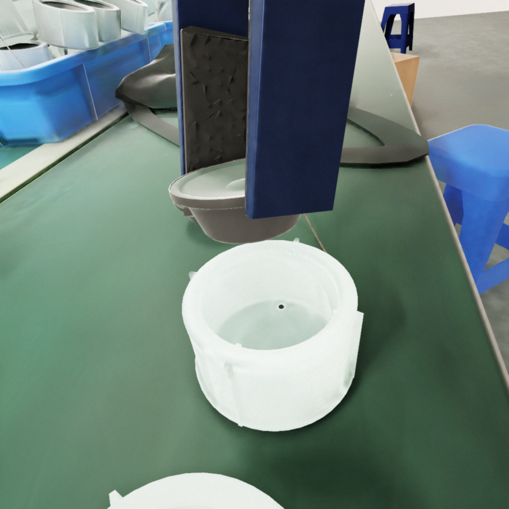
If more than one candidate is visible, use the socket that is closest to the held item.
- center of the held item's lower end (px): [252, 226]
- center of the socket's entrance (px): [267, 291]
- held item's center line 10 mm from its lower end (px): [248, 200]
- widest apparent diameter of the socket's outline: 139 px
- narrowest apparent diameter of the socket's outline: 100 px
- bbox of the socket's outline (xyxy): [199, 248, 338, 348]
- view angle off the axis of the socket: 45 degrees
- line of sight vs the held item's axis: 68 degrees
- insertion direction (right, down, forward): [0.10, 0.77, 0.63]
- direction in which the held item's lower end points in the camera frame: [0.14, 0.88, 0.45]
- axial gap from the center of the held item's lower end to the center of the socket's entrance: 18.0 mm
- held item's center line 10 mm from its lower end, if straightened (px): [249, 203]
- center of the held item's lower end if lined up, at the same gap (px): [263, 252]
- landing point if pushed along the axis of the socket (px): [257, 264]
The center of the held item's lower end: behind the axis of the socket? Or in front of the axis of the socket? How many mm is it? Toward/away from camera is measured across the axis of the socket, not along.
behind, 15.4 mm
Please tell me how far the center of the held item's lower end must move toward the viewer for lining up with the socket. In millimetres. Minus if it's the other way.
15.4
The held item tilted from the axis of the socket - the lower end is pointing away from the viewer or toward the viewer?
toward
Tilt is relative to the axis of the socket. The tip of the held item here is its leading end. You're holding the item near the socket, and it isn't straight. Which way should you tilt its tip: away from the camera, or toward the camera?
away
